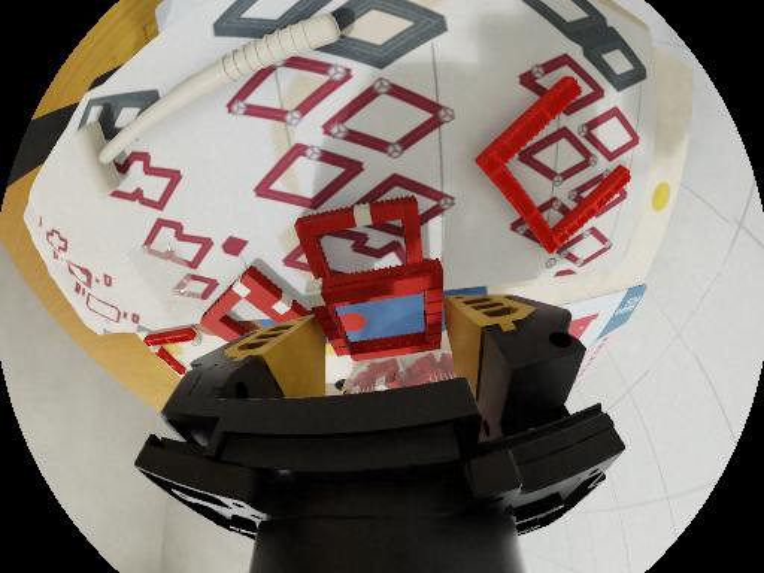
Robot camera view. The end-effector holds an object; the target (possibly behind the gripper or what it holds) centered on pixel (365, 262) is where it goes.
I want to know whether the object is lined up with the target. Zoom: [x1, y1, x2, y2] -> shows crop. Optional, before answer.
[250, 160, 500, 410]
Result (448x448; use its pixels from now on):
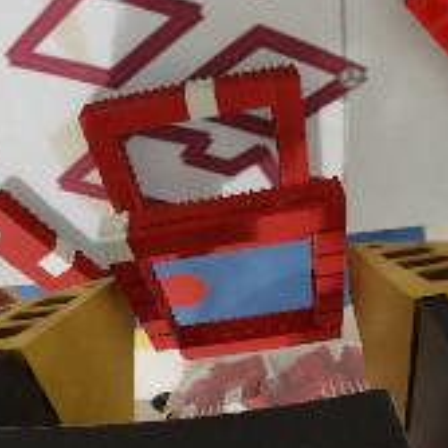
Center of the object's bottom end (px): [235, 275]
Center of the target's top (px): [206, 183]
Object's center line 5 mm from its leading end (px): [236, 290]
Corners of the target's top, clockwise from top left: [74, 119], [300, 75], [315, 238], [137, 266]
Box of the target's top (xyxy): [74, 75, 315, 266]
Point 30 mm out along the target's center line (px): [206, 263]
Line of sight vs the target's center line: 36 degrees
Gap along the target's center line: 18.1 mm
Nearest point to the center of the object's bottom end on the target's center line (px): [206, 227]
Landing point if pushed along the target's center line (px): [232, 230]

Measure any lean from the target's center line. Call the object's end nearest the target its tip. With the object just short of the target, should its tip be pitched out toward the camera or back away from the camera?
Back away from the camera

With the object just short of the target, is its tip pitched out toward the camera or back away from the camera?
Out toward the camera

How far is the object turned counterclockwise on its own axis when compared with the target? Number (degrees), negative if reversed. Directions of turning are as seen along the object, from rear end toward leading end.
-1

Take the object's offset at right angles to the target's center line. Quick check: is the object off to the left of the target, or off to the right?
It's off to the right.

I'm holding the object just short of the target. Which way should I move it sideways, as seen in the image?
Left.

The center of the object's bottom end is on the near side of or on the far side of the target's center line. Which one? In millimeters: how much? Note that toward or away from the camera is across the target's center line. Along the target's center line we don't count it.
Far side, 17.5 mm

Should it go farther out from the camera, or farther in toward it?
Farther in toward the camera, 17.5 mm.

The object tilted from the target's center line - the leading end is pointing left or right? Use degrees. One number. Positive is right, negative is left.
0
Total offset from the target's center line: 18.7 mm
